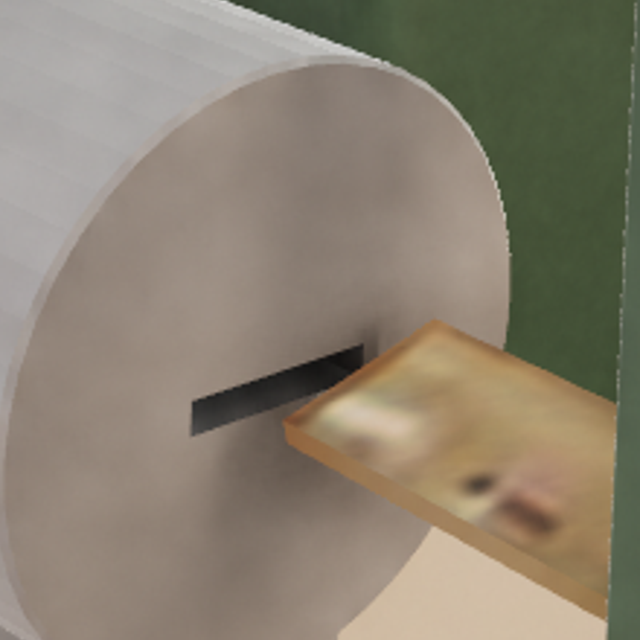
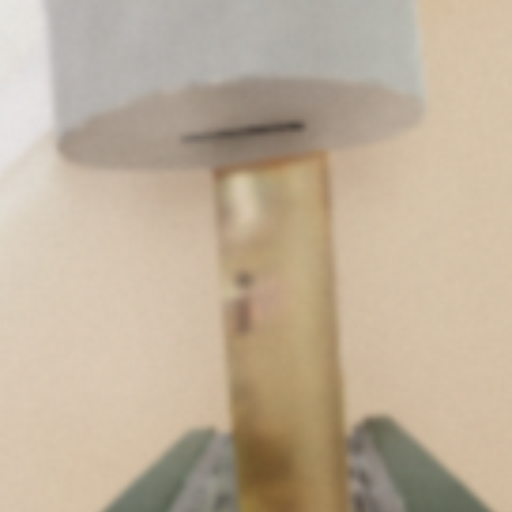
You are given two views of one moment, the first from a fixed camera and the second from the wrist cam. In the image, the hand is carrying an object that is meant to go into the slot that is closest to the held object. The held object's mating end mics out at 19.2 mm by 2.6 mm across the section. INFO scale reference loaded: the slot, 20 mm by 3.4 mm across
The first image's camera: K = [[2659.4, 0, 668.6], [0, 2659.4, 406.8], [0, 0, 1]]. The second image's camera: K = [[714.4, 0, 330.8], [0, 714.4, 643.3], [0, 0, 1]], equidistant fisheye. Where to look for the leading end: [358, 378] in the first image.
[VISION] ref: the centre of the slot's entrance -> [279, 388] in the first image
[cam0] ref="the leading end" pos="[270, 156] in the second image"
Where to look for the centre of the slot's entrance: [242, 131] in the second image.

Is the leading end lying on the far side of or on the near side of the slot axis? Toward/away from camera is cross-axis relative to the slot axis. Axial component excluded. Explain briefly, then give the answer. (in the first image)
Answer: The first image: leading end at [358, 378], slot at [279, 388]
The second image: leading end at [270, 156], slot at [242, 131]
Let g be the gap along the axis, d the offset away from the first image's camera, and s the offset downward in the first image
s ≈ -3.9 mm
In the first image it looks 5.7 mm out along the axis: 0.75 g + 0.66 d + 0.01 s = 5.7
In the second image it looks 4.2 mm across the axis (right is positive): 0.86 d - 0.51 s = 4.2
Solving: g = 5.4 mm, d = 2.6 mm
Answer: Far side
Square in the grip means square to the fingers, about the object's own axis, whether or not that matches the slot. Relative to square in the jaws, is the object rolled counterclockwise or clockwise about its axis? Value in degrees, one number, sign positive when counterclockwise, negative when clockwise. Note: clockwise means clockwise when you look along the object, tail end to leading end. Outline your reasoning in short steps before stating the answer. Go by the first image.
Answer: Across its leading end, its midline runs from [277, 428] to [436, 330]
Square in the fingers, that would run from [276, 406] to [436, 351]
So it's rolled about 13° counterclockwise
Answer: 13
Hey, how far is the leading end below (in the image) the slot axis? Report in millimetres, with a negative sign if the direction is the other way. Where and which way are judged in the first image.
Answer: -3.9
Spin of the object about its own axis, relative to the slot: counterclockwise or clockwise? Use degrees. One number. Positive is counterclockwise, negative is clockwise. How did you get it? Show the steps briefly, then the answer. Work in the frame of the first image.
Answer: Across its leading end, its midline runs from [277, 428] to [436, 330]
Matched to the slot, that would run from [276, 405] to [436, 352]
So it's rolled about 14° counterclockwise
Answer: 14
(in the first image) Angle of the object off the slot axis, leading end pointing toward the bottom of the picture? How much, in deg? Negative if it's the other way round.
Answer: -1
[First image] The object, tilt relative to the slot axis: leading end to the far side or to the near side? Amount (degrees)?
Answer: Far side, 1 degree
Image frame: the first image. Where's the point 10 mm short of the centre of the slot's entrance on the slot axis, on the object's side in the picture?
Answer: [358, 428]
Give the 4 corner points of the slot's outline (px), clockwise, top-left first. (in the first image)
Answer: [191, 401], [363, 343], [361, 377], [190, 437]
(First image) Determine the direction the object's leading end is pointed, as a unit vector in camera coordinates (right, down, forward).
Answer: [-0.74, -0.35, 0.57]
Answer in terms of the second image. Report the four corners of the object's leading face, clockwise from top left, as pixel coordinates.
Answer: [212, 163], [327, 149], [330, 151], [217, 165]
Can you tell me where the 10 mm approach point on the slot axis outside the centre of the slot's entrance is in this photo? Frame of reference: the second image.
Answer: [247, 187]
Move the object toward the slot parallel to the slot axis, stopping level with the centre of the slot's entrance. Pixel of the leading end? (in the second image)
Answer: [267, 126]
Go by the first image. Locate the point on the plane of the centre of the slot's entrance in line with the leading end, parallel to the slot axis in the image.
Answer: [316, 357]
